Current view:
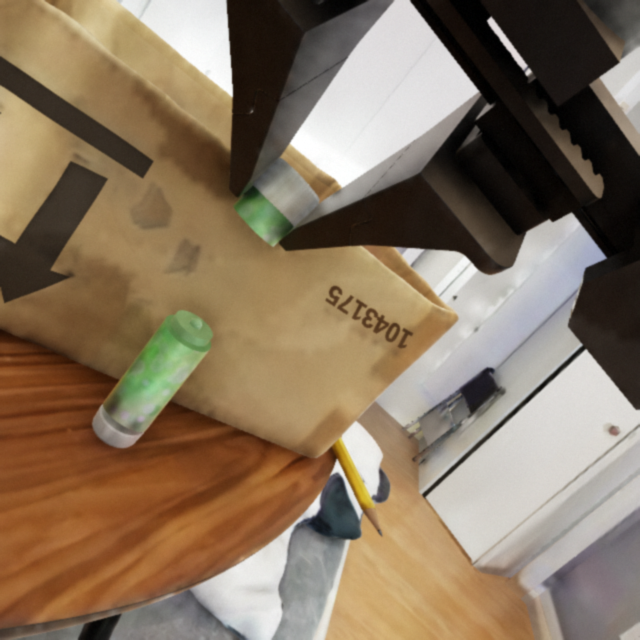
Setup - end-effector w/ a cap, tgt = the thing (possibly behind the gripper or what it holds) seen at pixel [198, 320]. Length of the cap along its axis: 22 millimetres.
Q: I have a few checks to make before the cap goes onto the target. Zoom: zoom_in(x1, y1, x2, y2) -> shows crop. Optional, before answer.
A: zoom_in(80, 130, 360, 410)
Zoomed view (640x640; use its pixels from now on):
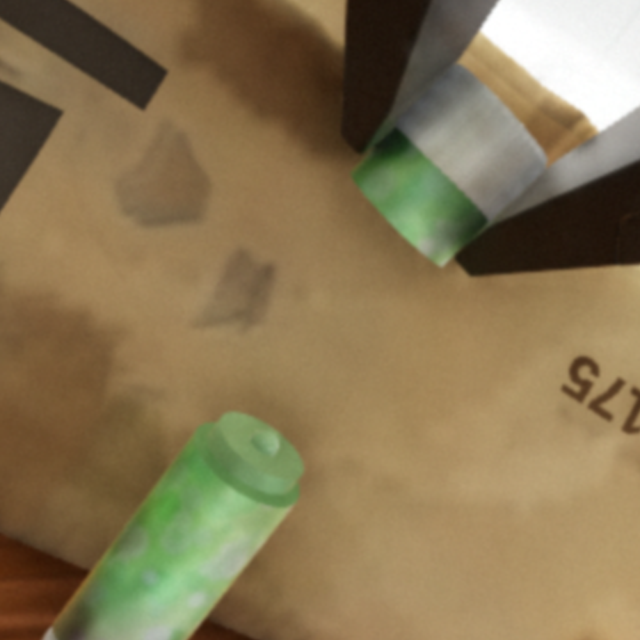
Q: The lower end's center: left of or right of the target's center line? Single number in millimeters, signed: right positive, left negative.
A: -5.1
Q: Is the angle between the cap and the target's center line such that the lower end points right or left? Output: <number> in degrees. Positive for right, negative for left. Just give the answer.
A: -7
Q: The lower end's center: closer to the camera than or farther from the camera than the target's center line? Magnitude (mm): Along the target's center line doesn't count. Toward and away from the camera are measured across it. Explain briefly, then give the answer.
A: Lower end at (396, 220), target at (270, 434)
Gap along the axis ≈ 37.6 mm
Pushed straight on, it lands at (247, 408)
Its miss has a component of 7.3 px farther from the camera
Scale that way ≈ 2.85 px/mm
Offset = 7.3 / 2.85 = 2.6 mm
=> 2.6 mm farther
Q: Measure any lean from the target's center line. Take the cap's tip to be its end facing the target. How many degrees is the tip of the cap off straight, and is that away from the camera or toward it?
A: 7°, toward the camera
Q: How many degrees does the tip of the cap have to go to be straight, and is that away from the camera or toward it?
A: 7°, away from the camera
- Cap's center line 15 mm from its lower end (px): (472, 146)
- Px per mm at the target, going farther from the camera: 2.9
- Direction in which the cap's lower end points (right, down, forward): [-0.73, 0.67, 0.14]
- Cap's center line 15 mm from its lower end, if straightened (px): (461, 137)
